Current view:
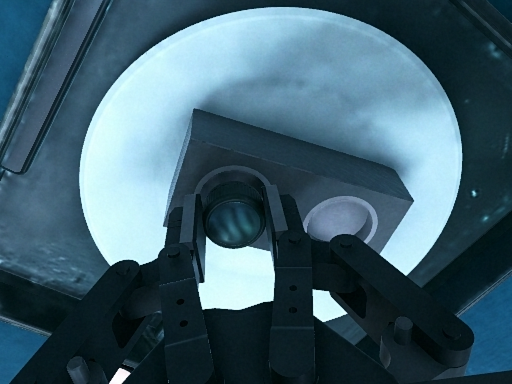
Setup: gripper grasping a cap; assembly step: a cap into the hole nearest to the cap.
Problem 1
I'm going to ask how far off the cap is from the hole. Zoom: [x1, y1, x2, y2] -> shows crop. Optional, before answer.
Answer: [160, 120, 290, 250]
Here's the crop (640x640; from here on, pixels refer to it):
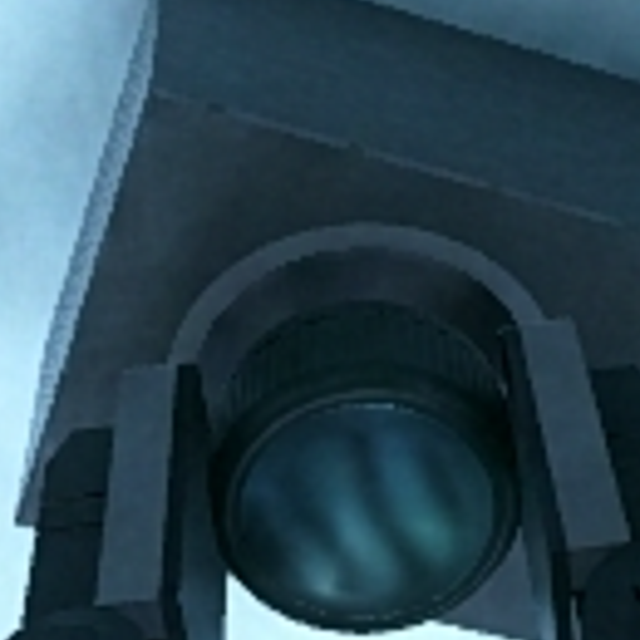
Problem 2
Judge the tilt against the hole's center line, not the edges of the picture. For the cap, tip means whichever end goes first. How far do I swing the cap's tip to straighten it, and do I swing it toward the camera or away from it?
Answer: 5.0°, toward the camera
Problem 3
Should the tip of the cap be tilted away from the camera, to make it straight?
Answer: No
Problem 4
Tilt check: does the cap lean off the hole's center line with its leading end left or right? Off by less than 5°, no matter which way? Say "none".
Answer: none
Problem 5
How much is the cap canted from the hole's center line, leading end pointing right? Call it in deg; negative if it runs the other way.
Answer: -0.6
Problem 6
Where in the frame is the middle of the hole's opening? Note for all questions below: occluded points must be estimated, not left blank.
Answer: (364, 396)
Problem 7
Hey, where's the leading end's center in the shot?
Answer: (361, 427)
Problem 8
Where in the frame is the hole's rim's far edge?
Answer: (370, 532)
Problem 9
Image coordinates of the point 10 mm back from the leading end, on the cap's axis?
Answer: (365, 481)
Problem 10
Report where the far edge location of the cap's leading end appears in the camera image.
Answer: (367, 550)
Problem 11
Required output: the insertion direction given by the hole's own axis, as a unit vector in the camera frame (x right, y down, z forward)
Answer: [-0.06, -0.55, 0.83]
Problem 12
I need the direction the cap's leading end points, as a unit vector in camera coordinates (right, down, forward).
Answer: [-0.08, -0.48, 0.88]
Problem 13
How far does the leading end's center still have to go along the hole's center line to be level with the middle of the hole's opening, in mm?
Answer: 5.4 mm
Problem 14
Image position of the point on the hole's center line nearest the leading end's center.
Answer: (366, 427)
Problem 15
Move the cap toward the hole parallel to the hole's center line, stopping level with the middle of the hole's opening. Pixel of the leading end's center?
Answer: (360, 396)
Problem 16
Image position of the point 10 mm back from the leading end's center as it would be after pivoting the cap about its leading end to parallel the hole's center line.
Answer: (364, 489)
